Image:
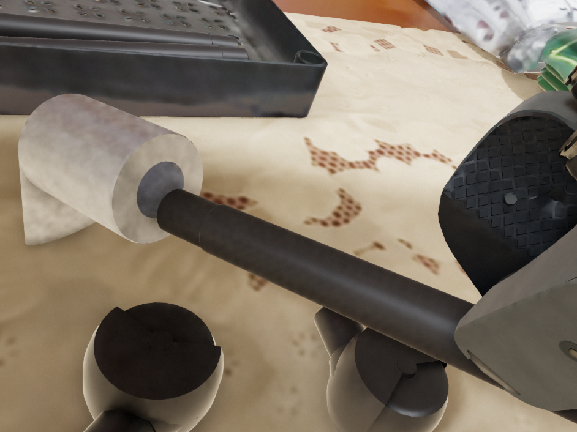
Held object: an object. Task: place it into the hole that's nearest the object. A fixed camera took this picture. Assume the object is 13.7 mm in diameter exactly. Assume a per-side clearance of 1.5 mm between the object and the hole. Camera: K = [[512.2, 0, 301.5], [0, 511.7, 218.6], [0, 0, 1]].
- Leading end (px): (172, 209)
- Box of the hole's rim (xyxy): [136, 161, 183, 218]
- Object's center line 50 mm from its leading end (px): (323, 274)
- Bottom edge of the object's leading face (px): (162, 230)
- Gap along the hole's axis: 2.2 mm
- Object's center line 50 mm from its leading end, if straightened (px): (317, 283)
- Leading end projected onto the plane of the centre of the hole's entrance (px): (167, 207)

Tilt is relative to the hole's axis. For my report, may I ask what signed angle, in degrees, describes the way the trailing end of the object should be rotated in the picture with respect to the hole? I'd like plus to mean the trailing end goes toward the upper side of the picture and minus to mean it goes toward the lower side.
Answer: -3°

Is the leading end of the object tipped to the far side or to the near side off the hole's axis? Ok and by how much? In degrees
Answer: Near side, 1°

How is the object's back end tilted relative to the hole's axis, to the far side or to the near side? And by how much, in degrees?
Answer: Far side, 1°

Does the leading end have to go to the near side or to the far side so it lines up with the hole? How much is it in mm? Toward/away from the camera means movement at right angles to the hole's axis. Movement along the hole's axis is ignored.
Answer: Near side, 5.3 mm

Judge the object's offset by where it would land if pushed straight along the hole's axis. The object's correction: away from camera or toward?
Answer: Toward the camera.
